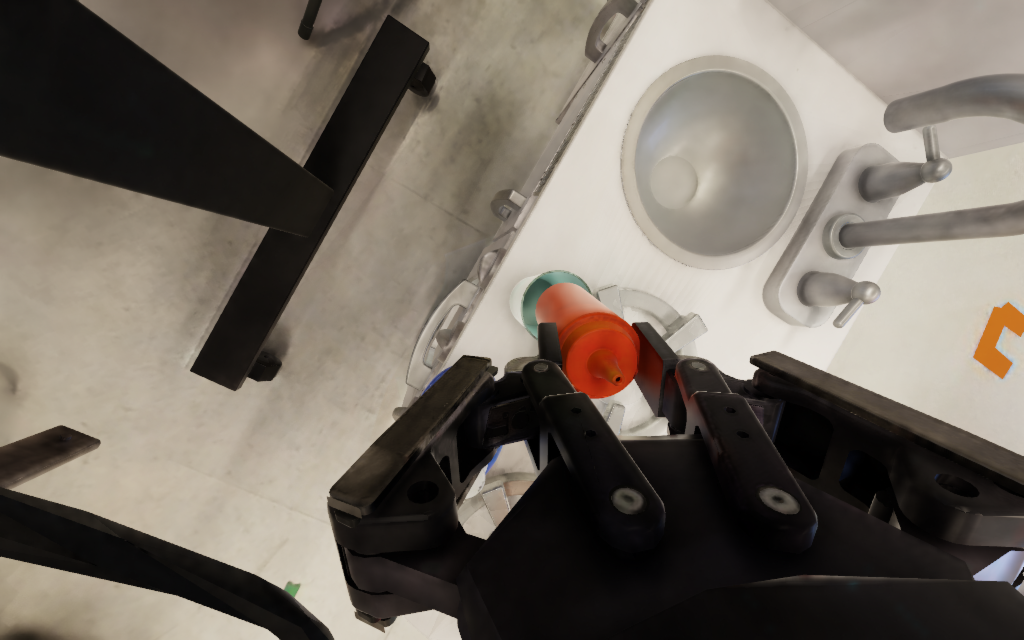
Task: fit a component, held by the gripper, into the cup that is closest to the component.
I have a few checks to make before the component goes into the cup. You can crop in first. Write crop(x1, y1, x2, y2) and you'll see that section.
crop(450, 150, 750, 450)
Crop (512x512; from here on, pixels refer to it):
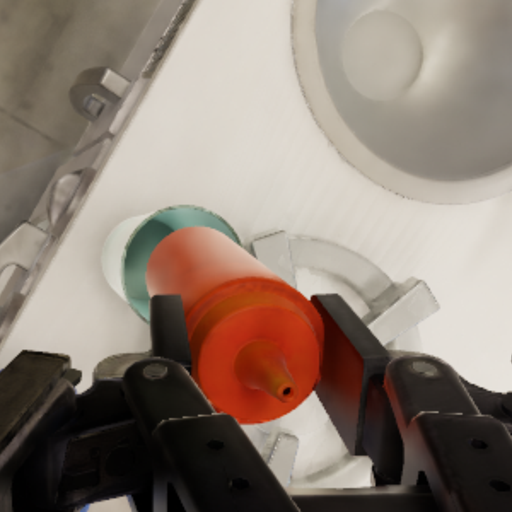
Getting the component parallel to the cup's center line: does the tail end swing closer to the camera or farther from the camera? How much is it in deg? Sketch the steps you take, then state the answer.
Leading end at (194, 275)
50 mm back along its center line: (223, 313)
If it were straight, that would be at (248, 291)
The difference has a component of 16.1 px closer to the camera
At about 3.46 px/mm, that's 16.1 / 3.46 = 4.7 mm
Its tail end leans asin(4.7 / 50) = 5° that way, so its leading end points farther from the camera
Answer: farther, 5°
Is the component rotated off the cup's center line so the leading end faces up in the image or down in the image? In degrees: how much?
up, 9°
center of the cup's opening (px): (184, 270)
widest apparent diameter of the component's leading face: 100 px
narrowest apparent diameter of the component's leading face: 95 px
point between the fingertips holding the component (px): (242, 330)
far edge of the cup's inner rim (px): (241, 287)
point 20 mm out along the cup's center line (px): (201, 275)
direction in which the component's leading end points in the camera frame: [-0.03, -0.23, 0.97]
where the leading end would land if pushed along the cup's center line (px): (185, 272)
